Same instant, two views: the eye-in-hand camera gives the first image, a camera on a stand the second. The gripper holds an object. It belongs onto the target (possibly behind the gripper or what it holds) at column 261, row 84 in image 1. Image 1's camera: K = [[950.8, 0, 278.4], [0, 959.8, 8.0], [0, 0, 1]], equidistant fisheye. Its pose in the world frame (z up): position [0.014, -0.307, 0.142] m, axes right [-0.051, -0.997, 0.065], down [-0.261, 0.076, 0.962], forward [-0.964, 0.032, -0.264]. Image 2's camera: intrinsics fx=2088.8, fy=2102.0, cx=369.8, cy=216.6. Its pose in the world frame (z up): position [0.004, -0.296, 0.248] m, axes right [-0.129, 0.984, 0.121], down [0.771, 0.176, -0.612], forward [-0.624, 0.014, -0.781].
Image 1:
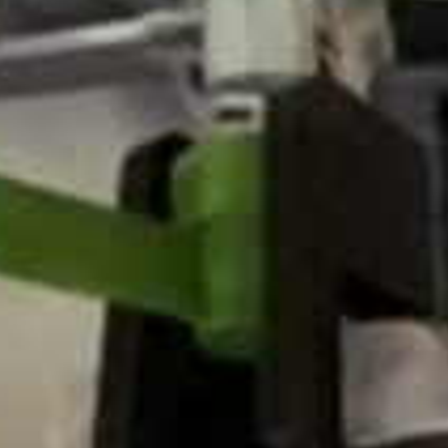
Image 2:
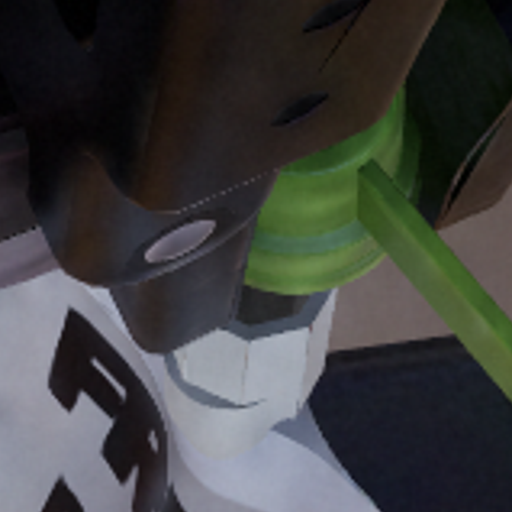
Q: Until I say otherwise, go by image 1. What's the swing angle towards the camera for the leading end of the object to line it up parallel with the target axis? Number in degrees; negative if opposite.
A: 23.0

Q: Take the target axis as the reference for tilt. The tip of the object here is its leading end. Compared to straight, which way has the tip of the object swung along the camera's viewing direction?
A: Away from the camera

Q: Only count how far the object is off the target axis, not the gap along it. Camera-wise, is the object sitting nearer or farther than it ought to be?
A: farther

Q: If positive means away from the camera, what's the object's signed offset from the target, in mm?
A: +2.5 mm
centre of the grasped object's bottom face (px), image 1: [252, 171]
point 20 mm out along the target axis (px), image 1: [272, 267]
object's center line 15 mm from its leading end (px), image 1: [258, 297]
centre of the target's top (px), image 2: [254, 270]
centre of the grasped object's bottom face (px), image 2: [294, 172]
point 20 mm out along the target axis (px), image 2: [278, 92]
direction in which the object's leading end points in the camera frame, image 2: [-0.04, 0.27, 0.96]
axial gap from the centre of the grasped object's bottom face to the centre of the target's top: 9.2 mm
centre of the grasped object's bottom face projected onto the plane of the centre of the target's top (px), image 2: [283, 249]
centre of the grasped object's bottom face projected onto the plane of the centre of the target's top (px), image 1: [247, 89]
